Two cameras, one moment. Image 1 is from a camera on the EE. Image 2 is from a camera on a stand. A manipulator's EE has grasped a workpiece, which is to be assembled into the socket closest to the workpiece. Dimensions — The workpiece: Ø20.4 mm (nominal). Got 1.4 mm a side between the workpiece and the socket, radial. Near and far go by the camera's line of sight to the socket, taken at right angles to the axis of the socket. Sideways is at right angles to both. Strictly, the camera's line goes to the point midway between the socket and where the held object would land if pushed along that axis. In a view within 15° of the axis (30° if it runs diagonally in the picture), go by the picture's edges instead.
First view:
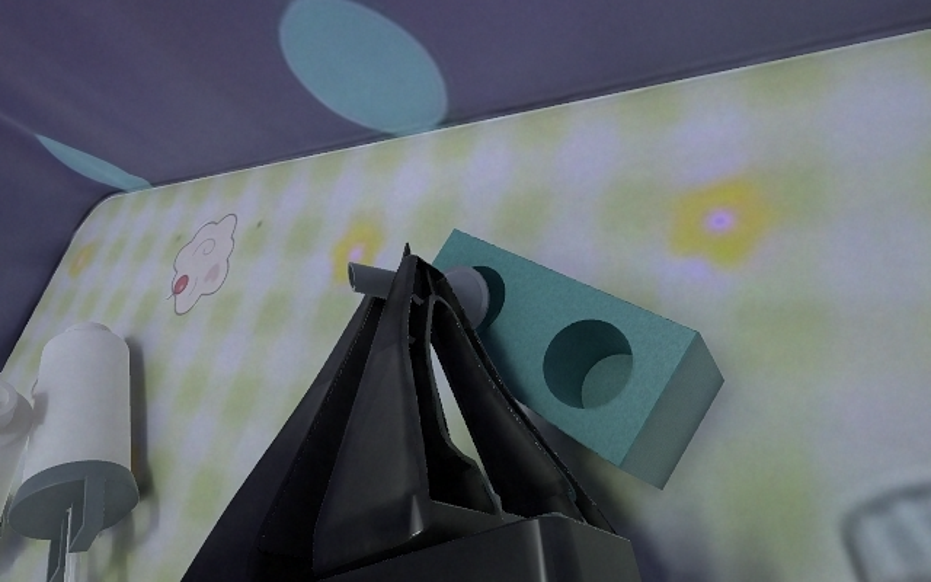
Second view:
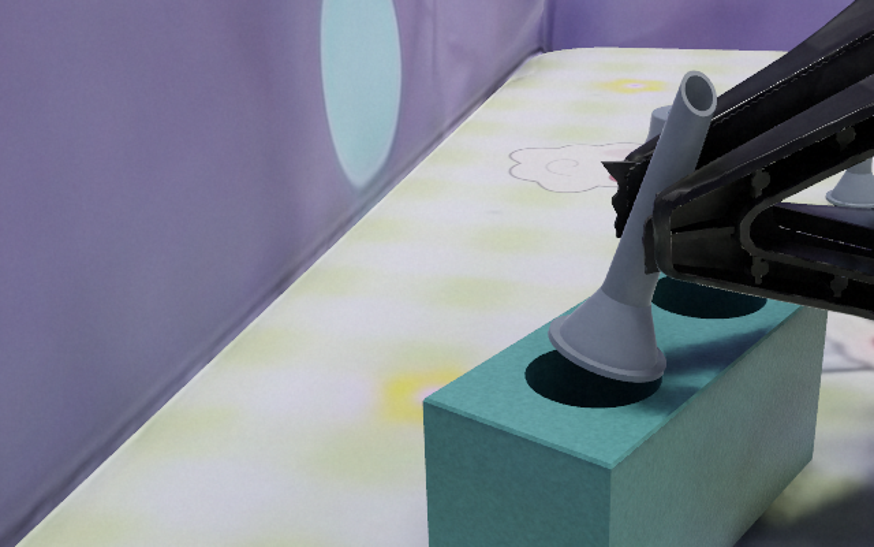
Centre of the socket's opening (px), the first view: (471, 300)
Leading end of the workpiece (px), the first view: (458, 300)
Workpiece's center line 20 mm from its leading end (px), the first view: (419, 291)
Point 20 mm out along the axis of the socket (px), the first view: (434, 271)
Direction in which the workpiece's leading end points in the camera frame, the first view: [0.51, 0.13, 0.85]
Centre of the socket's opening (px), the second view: (592, 375)
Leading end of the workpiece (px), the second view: (606, 350)
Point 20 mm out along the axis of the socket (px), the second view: (595, 266)
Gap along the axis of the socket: 5.3 mm
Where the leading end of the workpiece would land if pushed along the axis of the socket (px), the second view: (605, 377)
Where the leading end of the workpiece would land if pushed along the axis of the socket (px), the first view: (468, 307)

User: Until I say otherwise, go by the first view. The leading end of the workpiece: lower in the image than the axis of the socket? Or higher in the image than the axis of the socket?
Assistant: Lower

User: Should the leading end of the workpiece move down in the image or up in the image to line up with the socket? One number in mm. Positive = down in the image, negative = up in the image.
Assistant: -2.2

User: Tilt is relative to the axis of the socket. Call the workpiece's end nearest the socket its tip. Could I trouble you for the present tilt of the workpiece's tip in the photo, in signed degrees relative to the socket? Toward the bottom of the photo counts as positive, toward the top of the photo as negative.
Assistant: -13°

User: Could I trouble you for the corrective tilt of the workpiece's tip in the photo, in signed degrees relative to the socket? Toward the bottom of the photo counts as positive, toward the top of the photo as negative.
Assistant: +13°

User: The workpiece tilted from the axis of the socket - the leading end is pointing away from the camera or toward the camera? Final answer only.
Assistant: Away

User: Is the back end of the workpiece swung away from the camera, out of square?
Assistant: No

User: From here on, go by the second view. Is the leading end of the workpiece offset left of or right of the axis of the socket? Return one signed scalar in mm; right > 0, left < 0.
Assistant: 2.1

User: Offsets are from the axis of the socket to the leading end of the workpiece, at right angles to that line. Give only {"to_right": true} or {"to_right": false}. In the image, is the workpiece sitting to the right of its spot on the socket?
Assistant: {"to_right": true}
